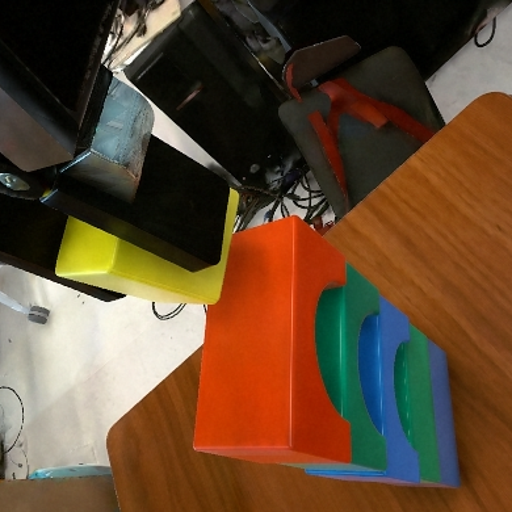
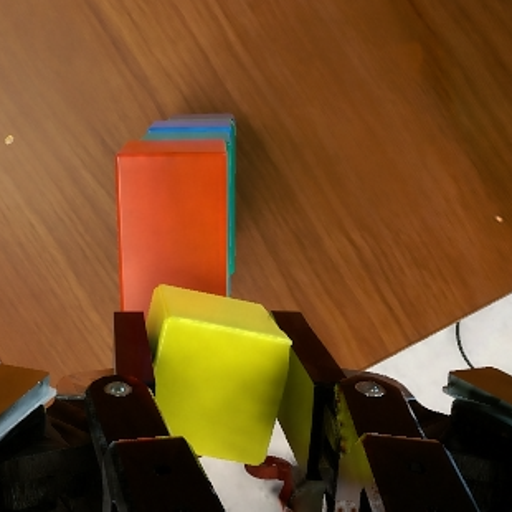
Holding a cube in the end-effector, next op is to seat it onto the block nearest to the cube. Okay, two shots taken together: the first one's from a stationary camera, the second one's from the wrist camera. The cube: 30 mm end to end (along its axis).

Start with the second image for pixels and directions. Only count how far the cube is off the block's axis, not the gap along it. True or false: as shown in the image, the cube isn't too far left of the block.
True
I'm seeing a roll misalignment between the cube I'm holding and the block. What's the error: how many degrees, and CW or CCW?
15° CW
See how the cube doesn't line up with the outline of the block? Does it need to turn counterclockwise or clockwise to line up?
counterclockwise
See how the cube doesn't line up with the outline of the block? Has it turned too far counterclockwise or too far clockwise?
clockwise
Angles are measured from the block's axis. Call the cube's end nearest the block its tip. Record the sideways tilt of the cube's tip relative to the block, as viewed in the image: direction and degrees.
Left, 9°
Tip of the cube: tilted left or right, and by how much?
Left by 9°
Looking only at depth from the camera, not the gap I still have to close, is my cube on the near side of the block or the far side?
It's on the far side.
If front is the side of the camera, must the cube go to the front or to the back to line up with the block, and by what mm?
To the front, 17 mm.
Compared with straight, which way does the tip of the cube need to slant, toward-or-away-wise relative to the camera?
Toward the camera
